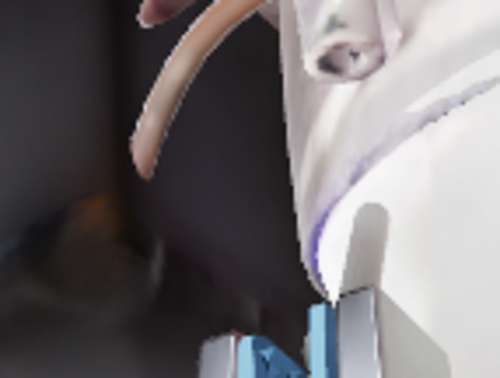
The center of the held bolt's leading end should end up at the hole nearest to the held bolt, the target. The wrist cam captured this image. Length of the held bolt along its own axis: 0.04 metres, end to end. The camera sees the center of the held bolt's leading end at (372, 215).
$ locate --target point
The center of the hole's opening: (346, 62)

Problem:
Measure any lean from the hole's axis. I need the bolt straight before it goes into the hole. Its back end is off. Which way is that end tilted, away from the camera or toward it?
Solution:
Toward the camera.
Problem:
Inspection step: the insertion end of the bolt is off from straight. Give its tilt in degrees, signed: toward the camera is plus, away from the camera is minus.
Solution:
-33°
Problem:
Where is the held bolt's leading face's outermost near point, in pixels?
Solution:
(372, 199)
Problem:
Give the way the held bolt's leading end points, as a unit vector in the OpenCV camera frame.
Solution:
[0.18, -0.37, 0.91]
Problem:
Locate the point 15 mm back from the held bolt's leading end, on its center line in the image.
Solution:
(363, 269)
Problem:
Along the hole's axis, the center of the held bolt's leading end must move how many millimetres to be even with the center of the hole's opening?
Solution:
30.1 mm
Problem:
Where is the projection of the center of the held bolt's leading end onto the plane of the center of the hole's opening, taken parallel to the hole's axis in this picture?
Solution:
(349, 63)
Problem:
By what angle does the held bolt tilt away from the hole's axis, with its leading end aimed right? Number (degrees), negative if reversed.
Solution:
10
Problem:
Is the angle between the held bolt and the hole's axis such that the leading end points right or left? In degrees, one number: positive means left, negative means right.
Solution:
-10
